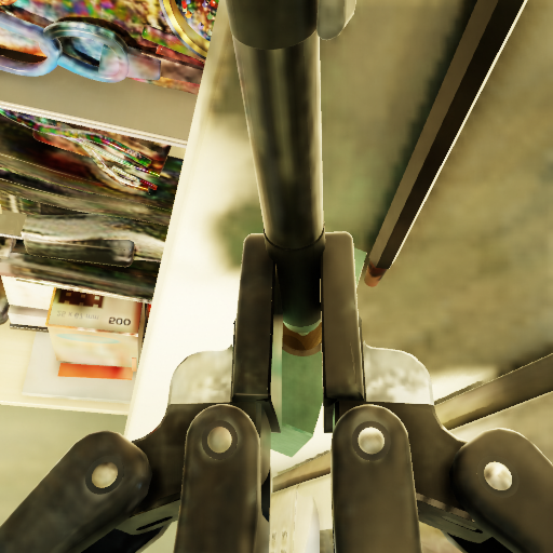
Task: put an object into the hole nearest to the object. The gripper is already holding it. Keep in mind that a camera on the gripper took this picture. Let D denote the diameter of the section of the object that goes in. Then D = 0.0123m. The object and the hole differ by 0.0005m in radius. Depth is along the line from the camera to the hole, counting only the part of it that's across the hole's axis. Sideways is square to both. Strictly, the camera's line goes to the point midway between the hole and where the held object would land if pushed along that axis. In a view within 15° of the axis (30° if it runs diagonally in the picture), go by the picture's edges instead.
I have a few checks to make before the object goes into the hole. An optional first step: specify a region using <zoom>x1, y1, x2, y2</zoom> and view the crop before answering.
<zoom>250, 220, 450, 420</zoom>
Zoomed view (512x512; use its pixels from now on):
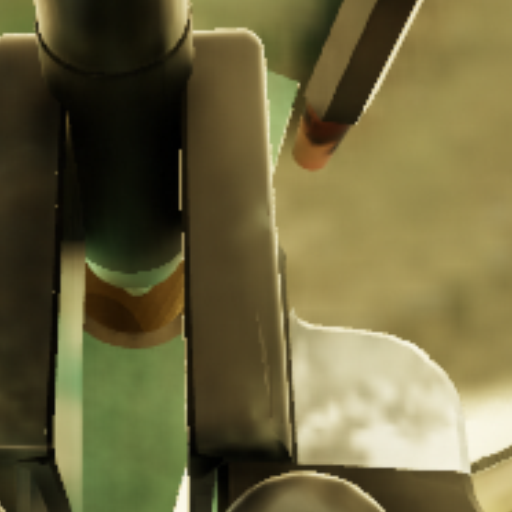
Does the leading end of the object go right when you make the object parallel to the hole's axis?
no
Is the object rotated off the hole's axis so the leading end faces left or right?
right
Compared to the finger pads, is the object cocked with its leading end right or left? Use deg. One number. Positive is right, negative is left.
1
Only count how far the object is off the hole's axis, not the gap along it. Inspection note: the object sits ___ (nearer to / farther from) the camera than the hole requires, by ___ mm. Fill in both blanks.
Nearer to, 2 mm
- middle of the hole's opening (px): (128, 273)
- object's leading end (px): (138, 285)
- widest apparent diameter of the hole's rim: 127 px
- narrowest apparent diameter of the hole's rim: 112 px
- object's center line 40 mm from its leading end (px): (115, 45)
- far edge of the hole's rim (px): (155, 225)
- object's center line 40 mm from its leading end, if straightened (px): (249, 81)
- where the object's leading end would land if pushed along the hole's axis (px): (132, 295)
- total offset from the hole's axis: 3 mm
